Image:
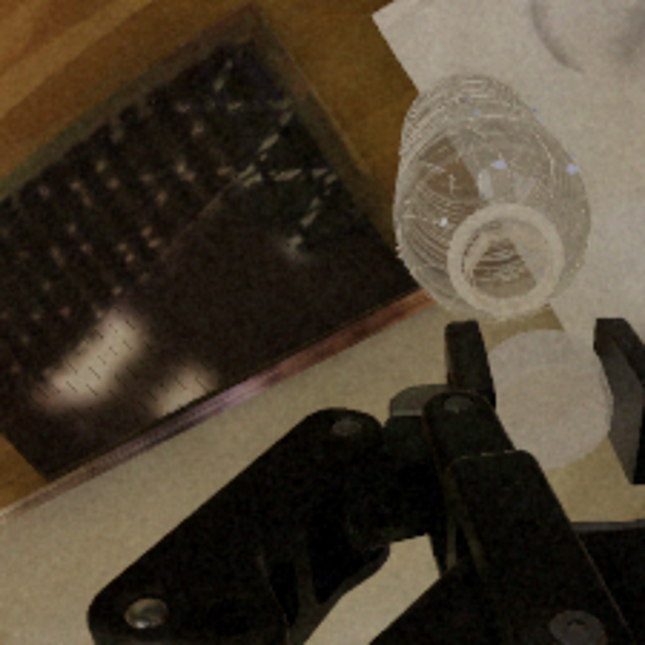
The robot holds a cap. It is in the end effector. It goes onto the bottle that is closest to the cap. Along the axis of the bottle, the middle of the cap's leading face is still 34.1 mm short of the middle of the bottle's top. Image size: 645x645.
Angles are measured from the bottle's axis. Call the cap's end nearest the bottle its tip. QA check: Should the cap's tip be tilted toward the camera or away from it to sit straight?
The tip should be tilted 5.8° away from the camera.
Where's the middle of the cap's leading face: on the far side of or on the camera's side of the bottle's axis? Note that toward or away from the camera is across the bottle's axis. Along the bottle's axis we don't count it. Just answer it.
Far side
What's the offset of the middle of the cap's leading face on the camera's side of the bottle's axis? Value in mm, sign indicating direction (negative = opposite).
-11.6
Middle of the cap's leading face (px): (538, 383)
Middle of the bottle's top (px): (511, 278)
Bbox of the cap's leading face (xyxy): [473, 328, 602, 434]
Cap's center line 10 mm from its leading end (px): (545, 411)
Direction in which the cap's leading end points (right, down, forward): [-0.02, -0.50, 0.87]
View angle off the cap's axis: 37.5°
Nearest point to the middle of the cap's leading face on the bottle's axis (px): (528, 339)
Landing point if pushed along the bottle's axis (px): (520, 318)
